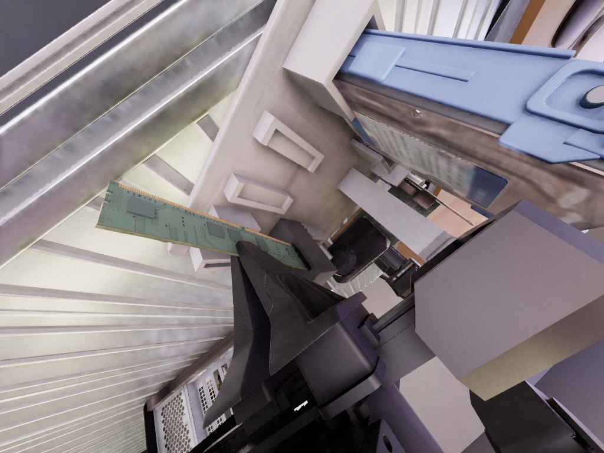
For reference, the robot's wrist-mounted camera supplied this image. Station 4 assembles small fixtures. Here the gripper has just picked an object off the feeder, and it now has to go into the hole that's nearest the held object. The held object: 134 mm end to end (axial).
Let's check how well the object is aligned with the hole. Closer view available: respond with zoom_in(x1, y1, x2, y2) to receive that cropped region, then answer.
zoom_in(170, 200, 340, 370)
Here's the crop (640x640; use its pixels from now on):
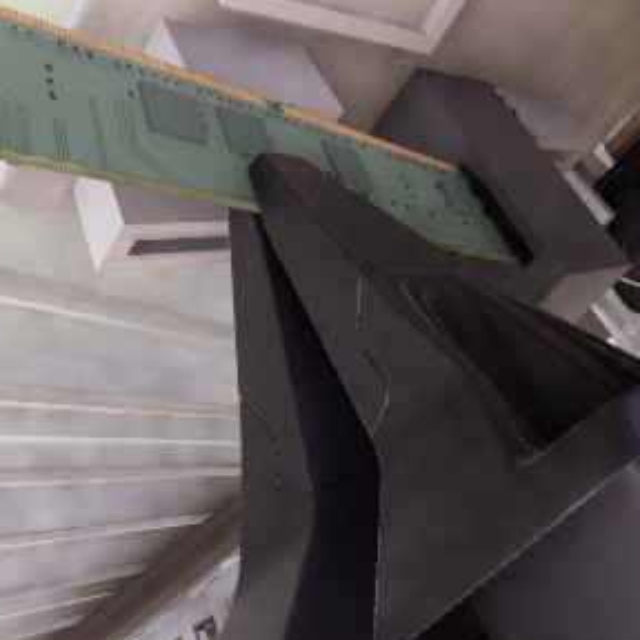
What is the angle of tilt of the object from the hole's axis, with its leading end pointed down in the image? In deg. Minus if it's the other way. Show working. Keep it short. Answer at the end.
Leading end at [486, 213]
50 mm back along its center line: [339, 170]
If it were straight, that would be at [326, 216]
The difference has a component of 46.0 px up in the image
At about 5.13 px/mm, that's 46.0 / 5.13 = 9.0 mm
Its back end leans asin(9.0 / 50) = 10° that way, so its leading end points down in the image
Answer: 10
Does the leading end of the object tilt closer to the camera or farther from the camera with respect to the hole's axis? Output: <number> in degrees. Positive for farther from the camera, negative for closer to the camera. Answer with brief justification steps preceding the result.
If it were straight, the object would be seen about 39° from end-on
It's seen about 37° from end-on
Its back end leans 39 - 37 = 2° closer to the camera, so its leading end points farther from the camera
Answer: 2
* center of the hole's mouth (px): [492, 212]
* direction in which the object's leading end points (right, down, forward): [0.57, 0.29, 0.77]
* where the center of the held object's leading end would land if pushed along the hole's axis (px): [491, 213]
